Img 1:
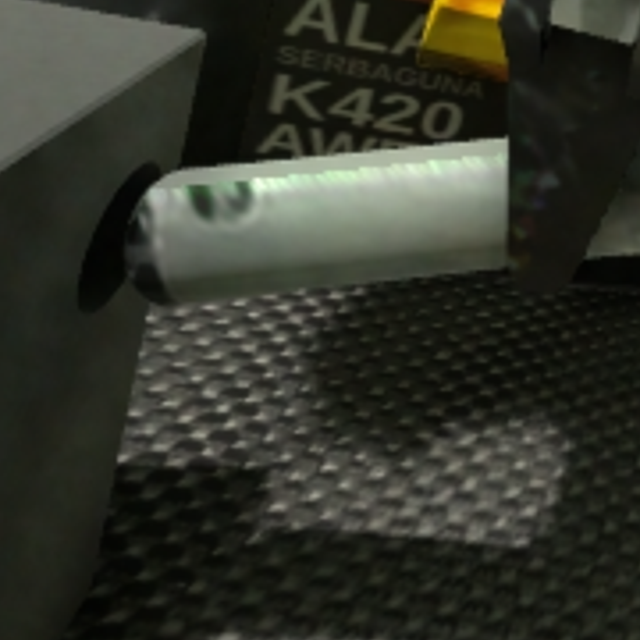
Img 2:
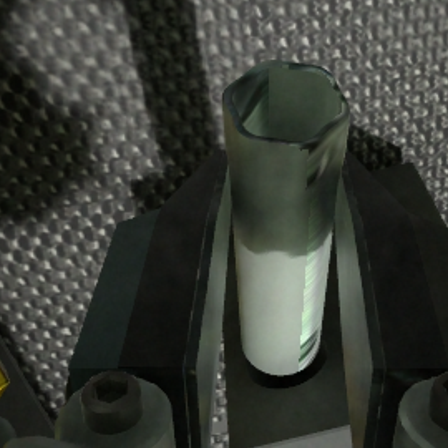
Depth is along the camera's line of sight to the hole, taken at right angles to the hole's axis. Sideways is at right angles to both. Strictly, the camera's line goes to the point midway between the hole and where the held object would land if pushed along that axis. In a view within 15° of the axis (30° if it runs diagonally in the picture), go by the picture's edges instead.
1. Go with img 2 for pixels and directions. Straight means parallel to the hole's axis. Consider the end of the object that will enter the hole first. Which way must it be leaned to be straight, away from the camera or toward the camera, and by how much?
Toward the camera, 22°
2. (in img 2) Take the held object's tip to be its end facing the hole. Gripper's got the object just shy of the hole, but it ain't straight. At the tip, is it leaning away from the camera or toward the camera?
Away
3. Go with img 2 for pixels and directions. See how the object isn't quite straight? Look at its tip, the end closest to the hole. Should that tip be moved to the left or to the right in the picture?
Right
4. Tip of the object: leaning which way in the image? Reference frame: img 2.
Left
